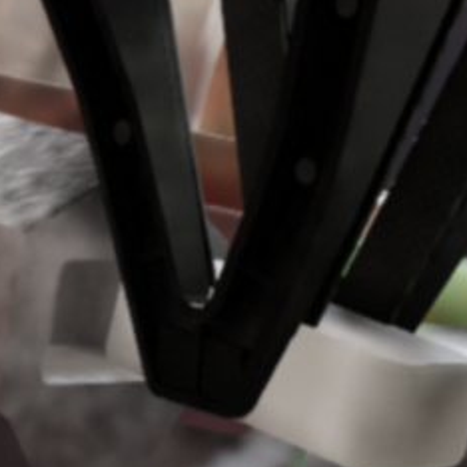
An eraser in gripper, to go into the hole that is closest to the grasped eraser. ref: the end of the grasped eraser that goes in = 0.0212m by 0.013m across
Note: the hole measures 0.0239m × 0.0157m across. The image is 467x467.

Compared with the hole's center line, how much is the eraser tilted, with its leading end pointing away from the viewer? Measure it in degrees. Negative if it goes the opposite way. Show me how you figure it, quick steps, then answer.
If it were straight, the eraser would be seen about 49° from end-on
It's seen about 52° from end-on
Its tail end leans 52 - 49 = 3° away from the viewer, so its leading end points toward the viewer
Answer: -3
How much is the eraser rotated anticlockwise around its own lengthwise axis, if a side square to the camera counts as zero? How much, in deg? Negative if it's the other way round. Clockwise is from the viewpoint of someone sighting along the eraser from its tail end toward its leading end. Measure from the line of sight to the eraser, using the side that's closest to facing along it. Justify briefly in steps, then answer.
Across its leading end, its midline runs from (147, 355) to (172, 254)
Square to the camera, that would run from (138, 354) to (180, 256)
So it's rolled about 14° anticlockwise
Answer: 14
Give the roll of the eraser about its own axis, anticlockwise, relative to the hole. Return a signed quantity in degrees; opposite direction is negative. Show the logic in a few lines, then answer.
Across its leading end, its midline runs from (147, 355) to (172, 254)
Matched to the hole, that would run from (147, 355) to (171, 254)
So it's rolled about 1° clockwise
Answer: -1
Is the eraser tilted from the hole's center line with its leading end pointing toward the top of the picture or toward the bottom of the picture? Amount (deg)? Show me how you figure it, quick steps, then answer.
Leading end at (159, 305)
30 mm back along its center line: (351, 385)
If it were straight, that would be at (351, 369)
The difference has a component of 14.6 px toward the bottom of the picture
At about 8.8 px/mm, that's 14.6 / 8.8 = 1.7 mm
Its tail end leans asin(1.7 / 30) = 3° that way, so its leading end points toward the top of the picture
Answer: Up, 3°
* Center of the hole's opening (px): (119, 322)
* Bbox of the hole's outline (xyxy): [38, 257, 194, 385]
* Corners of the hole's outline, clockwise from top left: (61, 257), (194, 263), (171, 379), (38, 385)
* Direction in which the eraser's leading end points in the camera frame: [-0.80, -0.31, 0.51]
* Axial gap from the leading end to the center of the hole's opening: 5.8 mm
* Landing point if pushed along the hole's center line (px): (125, 294)
